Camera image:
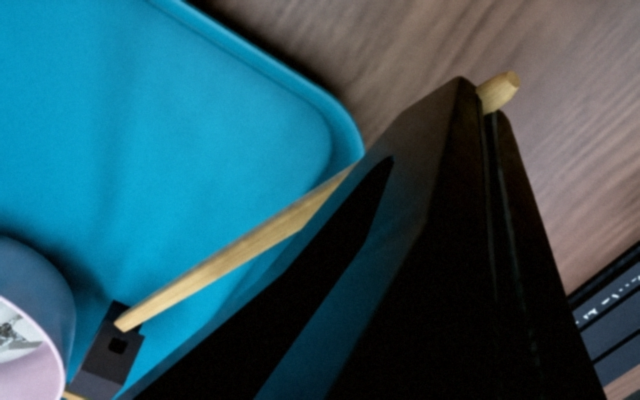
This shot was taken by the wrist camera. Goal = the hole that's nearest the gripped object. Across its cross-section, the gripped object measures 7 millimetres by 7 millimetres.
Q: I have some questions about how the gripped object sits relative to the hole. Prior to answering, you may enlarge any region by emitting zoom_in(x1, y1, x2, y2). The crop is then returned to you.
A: zoom_in(60, 260, 160, 360)
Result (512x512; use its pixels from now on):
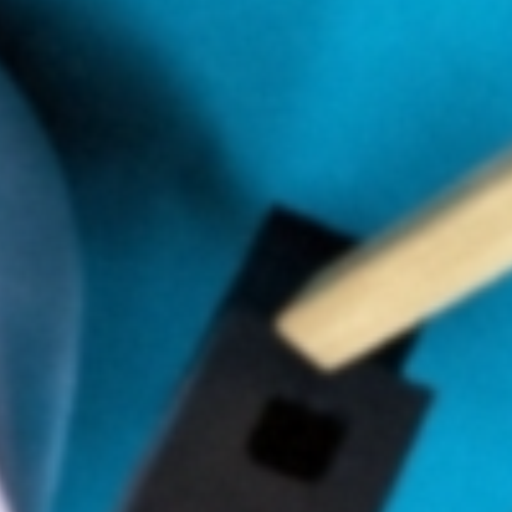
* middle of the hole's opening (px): [298, 434]
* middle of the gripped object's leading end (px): [325, 320]
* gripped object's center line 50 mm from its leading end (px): [458, 238]
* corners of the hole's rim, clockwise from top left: [277, 381], [354, 413], [320, 488], [241, 456]
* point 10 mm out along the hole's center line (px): [324, 401]
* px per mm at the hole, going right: 11.1
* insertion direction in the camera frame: [-0.49, 0.49, 0.72]
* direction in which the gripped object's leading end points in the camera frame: [-0.50, 0.31, 0.81]
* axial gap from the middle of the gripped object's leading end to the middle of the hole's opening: 6.5 mm
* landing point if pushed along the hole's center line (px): [308, 343]
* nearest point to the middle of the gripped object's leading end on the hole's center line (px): [315, 413]
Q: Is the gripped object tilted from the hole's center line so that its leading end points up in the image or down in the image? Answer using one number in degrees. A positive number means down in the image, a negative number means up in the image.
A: -12
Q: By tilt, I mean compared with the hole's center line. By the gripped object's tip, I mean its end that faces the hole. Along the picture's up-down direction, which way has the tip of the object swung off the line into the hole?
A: Upward
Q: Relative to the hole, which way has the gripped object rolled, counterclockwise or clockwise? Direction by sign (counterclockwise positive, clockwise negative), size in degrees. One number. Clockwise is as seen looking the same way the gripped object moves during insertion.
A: -15
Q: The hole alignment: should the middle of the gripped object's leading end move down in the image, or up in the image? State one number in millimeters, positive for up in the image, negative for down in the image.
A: -8.7
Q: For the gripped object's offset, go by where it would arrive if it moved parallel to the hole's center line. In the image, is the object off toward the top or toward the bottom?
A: Top
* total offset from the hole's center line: 8.7 mm
